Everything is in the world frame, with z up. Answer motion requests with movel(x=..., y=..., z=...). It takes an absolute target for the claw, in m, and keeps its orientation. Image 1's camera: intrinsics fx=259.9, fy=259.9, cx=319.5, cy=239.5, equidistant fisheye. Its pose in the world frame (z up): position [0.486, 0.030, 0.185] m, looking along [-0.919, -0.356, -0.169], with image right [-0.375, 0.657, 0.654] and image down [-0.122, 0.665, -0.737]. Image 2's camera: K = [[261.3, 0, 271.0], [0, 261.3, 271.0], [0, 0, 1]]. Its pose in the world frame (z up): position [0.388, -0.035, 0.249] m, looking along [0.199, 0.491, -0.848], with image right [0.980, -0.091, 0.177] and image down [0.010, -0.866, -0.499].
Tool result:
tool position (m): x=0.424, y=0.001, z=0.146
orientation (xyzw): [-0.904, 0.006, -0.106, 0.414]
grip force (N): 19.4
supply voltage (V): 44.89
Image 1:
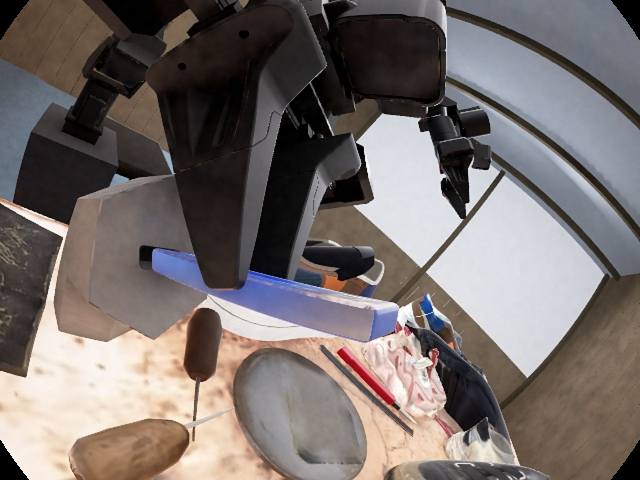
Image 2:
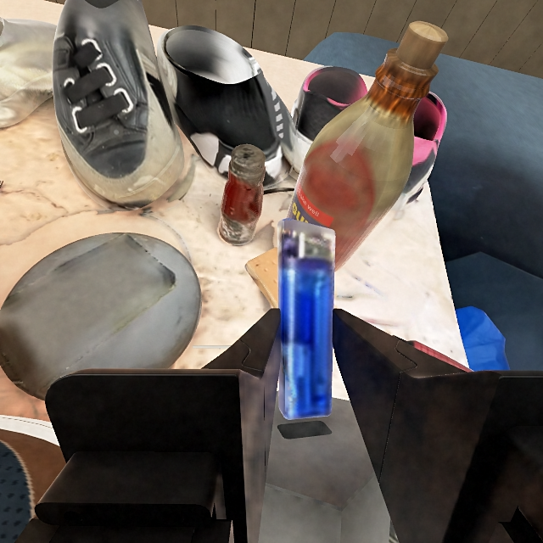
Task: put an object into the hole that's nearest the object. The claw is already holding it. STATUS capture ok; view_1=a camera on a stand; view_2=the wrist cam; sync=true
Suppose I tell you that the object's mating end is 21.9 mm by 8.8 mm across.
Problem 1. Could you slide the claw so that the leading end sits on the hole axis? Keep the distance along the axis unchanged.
movel(x=0.424, y=0.001, z=0.146)
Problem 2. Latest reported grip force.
19.4 N
